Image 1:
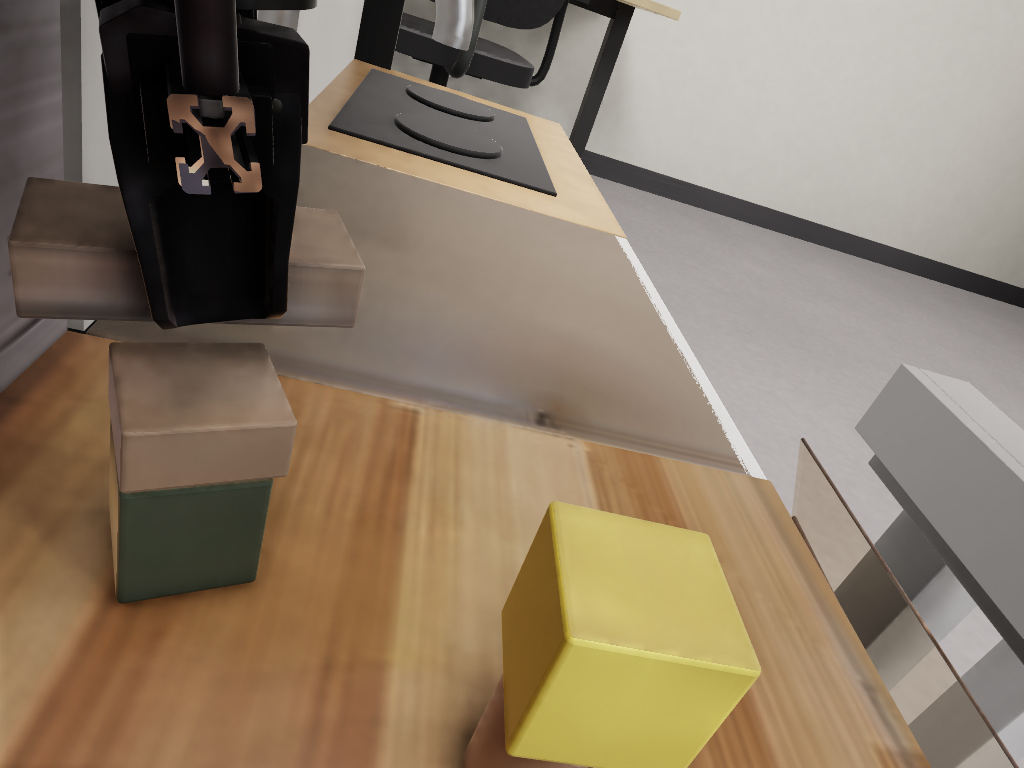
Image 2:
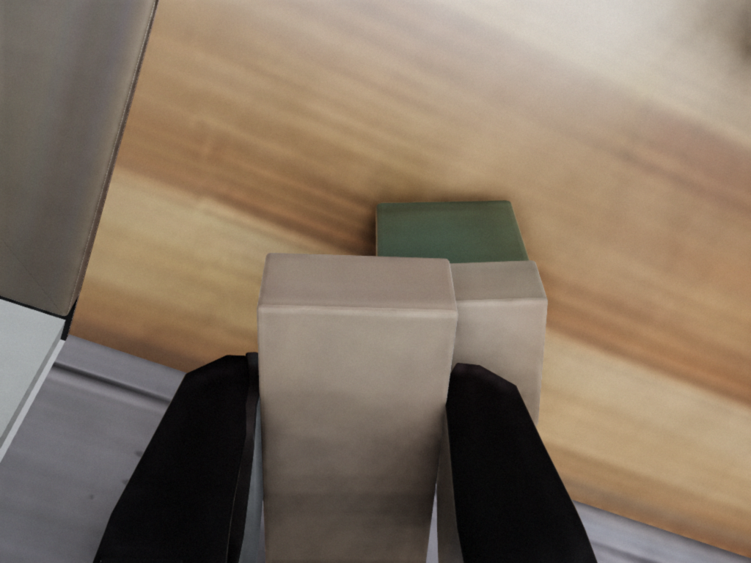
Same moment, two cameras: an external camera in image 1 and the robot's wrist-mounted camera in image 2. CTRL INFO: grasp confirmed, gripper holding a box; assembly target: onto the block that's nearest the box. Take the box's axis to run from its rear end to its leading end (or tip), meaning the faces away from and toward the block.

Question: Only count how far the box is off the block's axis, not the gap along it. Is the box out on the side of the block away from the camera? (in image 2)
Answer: No
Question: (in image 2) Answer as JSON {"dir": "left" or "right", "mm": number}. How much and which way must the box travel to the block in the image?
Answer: {"dir": "right", "mm": 20}
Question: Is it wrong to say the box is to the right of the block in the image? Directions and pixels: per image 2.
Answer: Yes
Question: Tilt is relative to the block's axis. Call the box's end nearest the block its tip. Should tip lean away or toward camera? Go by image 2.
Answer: away
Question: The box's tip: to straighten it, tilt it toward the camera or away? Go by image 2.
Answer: Away, by 2.3°.
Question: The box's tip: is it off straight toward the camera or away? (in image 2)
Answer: Toward, by 2.3°.
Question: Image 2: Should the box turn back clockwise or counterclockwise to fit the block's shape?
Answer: counterclockwise
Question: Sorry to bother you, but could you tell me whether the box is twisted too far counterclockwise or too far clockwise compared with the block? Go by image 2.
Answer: Clockwise
